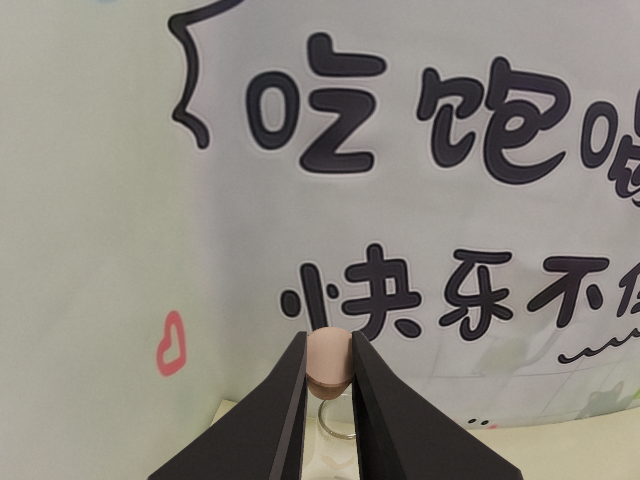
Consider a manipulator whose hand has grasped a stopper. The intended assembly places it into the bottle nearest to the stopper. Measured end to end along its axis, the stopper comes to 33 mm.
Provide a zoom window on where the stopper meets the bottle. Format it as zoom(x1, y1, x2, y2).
zoom(230, 260, 450, 480)
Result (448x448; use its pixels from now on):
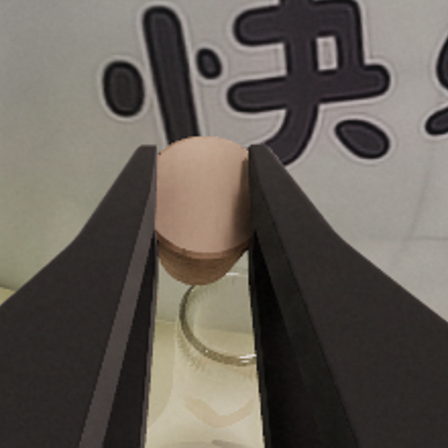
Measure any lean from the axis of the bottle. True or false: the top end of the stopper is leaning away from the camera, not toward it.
False
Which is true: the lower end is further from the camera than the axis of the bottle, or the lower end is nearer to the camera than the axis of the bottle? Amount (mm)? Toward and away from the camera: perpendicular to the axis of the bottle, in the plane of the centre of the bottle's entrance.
3 mm further
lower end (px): (197, 249)
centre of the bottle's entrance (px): (239, 311)
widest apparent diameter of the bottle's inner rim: 95 px
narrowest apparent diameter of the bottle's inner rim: 77 px
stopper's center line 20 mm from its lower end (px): (202, 219)
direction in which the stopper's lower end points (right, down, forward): [-0.03, 0.68, 0.74]
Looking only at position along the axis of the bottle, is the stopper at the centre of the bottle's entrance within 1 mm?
no
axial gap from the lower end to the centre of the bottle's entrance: 19 mm
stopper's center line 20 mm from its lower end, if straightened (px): (202, 190)
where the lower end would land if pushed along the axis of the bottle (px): (193, 294)
